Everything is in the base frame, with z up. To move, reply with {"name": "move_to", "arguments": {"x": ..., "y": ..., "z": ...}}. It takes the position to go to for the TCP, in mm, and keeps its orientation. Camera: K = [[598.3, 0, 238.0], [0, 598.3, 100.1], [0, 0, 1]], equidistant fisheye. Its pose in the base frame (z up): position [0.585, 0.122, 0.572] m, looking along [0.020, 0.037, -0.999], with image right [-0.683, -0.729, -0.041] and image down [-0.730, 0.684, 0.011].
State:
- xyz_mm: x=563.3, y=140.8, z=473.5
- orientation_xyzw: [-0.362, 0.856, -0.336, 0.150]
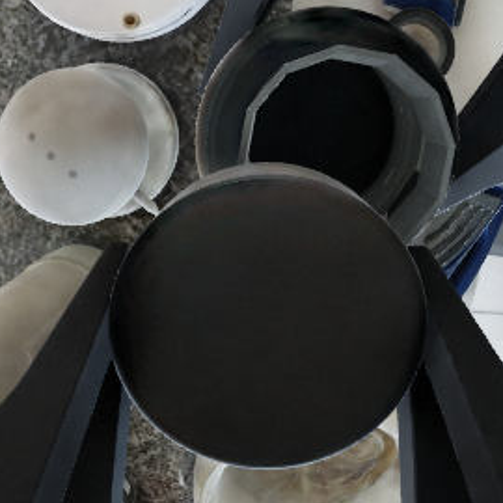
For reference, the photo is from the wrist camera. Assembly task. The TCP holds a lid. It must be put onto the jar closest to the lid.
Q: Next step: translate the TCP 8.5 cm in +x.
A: {"name": "move_to", "arguments": {"x": 648.3, "y": 140.8, "z": 473.5}}

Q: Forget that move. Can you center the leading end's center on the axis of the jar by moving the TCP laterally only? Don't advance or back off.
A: {"name": "move_to", "arguments": {"x": 570.0, "y": 114.0, "z": 473.5}}
